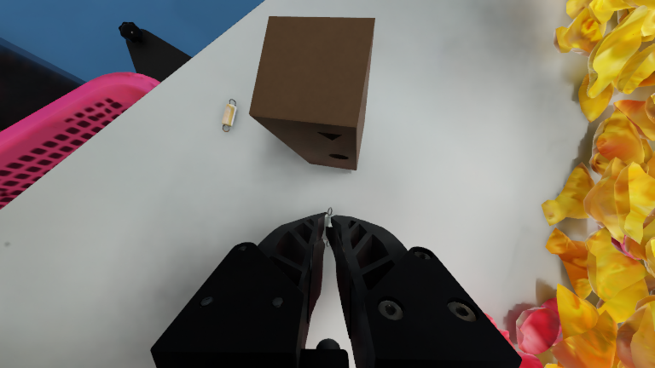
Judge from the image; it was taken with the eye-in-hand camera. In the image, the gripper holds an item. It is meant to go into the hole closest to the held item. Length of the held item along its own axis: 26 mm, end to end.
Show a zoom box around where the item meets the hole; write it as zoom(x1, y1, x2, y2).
zoom(240, 90, 410, 260)
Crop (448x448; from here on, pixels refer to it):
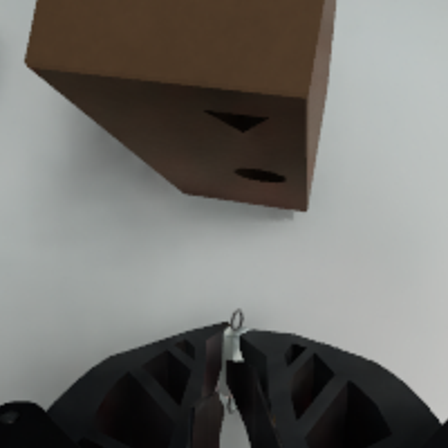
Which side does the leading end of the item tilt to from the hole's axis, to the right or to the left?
left
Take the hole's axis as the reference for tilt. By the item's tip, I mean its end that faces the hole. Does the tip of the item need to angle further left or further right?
Further right
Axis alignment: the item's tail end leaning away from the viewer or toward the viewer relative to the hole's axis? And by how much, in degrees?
13 degrees away
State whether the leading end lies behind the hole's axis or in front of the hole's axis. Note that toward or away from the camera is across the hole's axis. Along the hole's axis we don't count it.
behind
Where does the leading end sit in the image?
(237, 308)
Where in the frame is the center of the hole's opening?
(260, 175)
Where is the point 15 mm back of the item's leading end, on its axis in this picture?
(235, 368)
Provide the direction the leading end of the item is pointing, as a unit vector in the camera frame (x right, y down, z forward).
[0.04, -0.99, -0.16]
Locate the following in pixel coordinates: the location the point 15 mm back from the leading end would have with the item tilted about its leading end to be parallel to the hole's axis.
(226, 372)
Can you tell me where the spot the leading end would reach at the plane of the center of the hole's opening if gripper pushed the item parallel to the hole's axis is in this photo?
(259, 182)
